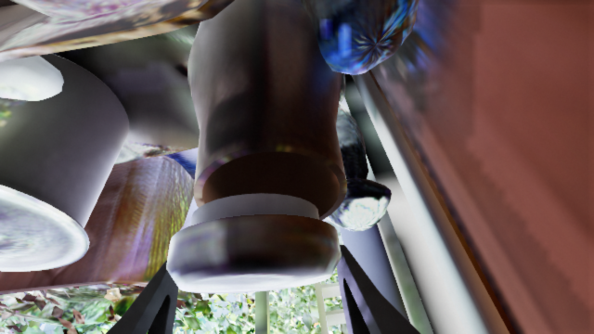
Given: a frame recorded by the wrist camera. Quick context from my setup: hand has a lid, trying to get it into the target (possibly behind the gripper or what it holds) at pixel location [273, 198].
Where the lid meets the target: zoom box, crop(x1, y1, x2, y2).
crop(130, 60, 390, 320)
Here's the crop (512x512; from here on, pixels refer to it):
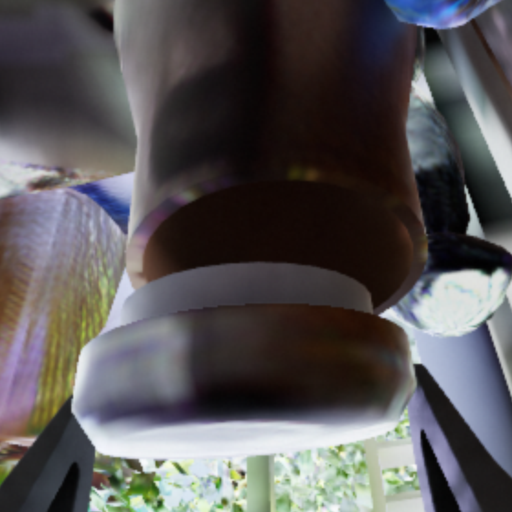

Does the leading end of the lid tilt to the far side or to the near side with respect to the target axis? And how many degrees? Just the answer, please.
Near side, 11 deg

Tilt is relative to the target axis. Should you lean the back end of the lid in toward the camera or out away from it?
toward

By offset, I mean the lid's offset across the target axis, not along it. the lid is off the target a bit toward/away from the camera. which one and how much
away, 8.4 mm

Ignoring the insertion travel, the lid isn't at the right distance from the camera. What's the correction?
Bring it closer to the camera.

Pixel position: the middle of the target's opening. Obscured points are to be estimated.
[281, 273]

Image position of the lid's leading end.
[251, 313]

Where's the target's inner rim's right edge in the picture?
[411, 267]

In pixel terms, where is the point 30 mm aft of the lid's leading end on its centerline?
[253, 431]

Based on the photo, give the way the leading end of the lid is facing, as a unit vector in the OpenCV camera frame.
[-0.09, -0.86, 0.50]

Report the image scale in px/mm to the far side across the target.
2.1

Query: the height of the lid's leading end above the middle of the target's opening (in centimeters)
0.70 cm

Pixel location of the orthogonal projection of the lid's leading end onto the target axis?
[283, 295]

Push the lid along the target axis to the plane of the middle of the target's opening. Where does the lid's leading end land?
[251, 291]

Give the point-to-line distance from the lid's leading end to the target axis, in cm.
1.20 cm
